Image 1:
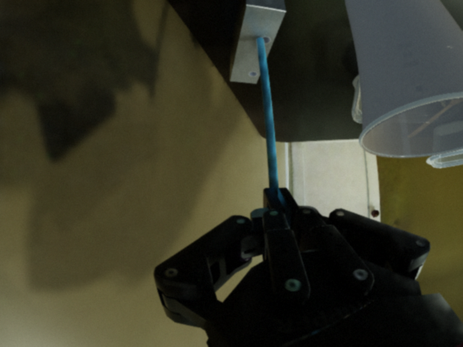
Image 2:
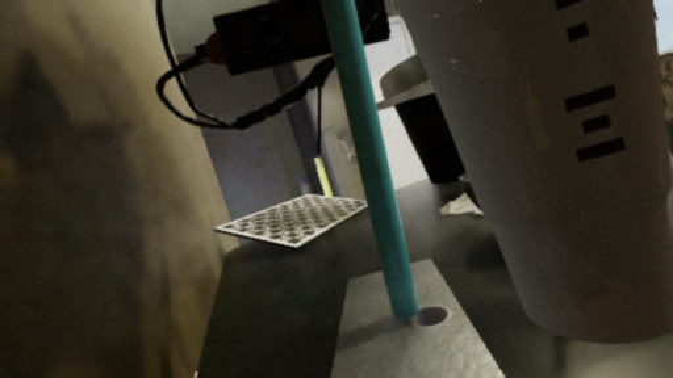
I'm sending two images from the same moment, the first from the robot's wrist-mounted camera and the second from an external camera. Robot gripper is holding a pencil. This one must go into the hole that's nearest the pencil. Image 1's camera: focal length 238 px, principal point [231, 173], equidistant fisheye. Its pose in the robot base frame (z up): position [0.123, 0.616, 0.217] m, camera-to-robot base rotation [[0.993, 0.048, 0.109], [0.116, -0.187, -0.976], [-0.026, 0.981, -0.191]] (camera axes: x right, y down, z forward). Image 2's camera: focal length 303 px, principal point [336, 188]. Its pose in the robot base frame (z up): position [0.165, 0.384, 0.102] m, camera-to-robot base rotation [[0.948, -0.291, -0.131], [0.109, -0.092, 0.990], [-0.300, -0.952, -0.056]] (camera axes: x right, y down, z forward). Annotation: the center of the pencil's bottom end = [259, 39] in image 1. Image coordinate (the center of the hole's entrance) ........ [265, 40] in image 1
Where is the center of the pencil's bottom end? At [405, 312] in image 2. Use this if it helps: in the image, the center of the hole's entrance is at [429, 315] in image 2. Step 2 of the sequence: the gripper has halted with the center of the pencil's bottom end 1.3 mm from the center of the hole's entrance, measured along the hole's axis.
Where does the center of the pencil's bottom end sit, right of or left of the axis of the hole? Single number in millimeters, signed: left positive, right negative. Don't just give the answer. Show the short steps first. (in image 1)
Leading end at [259, 39], hole at [265, 40]
Gap along the axis ≈ 1.3 mm
Pushed straight in, it lands at [259, 38]
Its miss has a component of 5.3 px left
Scale that way ≈ 1.11 px/mm
Offset = 5.3 / 1.11 = 4.8 mm
So: 4.8
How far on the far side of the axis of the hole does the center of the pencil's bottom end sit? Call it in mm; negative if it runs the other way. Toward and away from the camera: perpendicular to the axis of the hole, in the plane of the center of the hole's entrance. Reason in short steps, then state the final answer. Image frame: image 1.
Image 1: leading end at [259, 39], hole at [265, 40]
Image 2: leading end at [405, 312], hole at [429, 315]
Let g be the gap along the axis, d the offset away from image 1's camera, and s the offset to the right in image 1
s ≈ -4.8 mm
In image 1 it looks -1.1 mm out along the axis: 0.73 g + 0.68 d + 0.01 s = -1.1
In image 2 it looks 1.9 mm out along the axis: 0.87 g - 0.46 d + 0.14 s = 1.9
Solving: g = 1.4 mm, d = -3.0 mm
So: -3.0
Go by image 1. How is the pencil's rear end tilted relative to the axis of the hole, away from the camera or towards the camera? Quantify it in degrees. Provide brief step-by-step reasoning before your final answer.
If it were straight, the pencil would be seen about 47° from end-on
It's seen about 52° from end-on
Its rear end leans 52 - 47 = 5° away from the camera, so its leading end points towards the camera
So: Away, 5°
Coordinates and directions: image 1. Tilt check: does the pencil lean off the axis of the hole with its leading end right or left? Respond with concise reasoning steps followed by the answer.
Leading end at [259, 39]
50 mm back along its center line: [265, 86]
If it were straight, that would be at [261, 84]
The difference has a component of 3.7 px right
At about 1.25 px/mm, that's 3.7 / 1.25 = 3.0 mm
Its rear end leans asin(3.0 / 50) = 3° that way, so its leading end points left
So: Left
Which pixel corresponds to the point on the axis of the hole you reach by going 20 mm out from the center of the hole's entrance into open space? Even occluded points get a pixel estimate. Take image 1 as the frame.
[266, 56]
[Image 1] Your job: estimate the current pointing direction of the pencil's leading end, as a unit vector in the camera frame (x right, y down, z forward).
[-0.04, -0.99, 0.11]
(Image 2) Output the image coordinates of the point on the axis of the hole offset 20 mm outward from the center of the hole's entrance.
[406, 238]
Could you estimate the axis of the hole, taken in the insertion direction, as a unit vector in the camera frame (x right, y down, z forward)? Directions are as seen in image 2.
[0.30, 0.95, 0.06]
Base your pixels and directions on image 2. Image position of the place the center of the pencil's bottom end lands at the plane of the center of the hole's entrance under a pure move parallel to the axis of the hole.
[407, 317]
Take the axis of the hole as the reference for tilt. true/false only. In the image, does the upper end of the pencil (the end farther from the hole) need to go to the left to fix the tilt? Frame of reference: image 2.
true
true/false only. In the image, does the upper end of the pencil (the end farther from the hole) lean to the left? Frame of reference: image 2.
false
